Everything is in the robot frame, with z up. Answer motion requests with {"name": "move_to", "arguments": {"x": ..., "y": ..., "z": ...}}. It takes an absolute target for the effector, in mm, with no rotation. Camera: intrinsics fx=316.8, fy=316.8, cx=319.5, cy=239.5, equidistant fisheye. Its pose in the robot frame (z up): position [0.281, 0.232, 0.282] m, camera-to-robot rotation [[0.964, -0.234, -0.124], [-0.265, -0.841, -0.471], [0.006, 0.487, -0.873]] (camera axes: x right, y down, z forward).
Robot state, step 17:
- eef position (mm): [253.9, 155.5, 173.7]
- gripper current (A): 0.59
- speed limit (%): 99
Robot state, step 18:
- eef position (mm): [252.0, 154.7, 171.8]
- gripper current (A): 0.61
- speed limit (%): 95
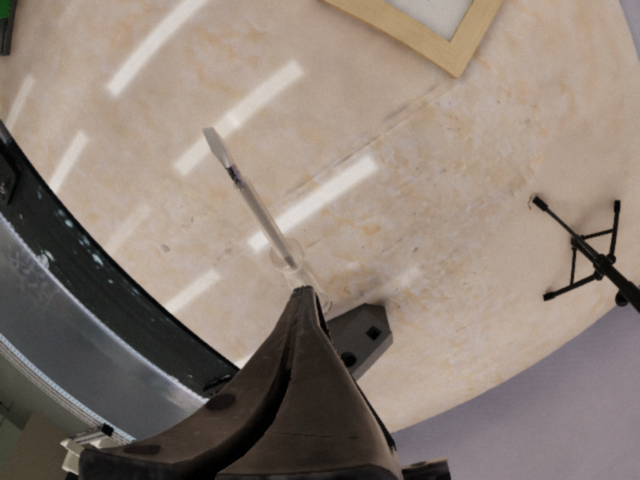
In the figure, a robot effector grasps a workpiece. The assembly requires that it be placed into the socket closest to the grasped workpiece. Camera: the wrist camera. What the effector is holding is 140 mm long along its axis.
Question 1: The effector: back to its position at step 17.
{"name": "move_to", "arguments": {"x": 253.9, "y": 155.5, "z": 173.7}}
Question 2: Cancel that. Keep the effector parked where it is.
{"name": "move_to", "arguments": {"x": 252.0, "y": 154.7, "z": 171.8}}
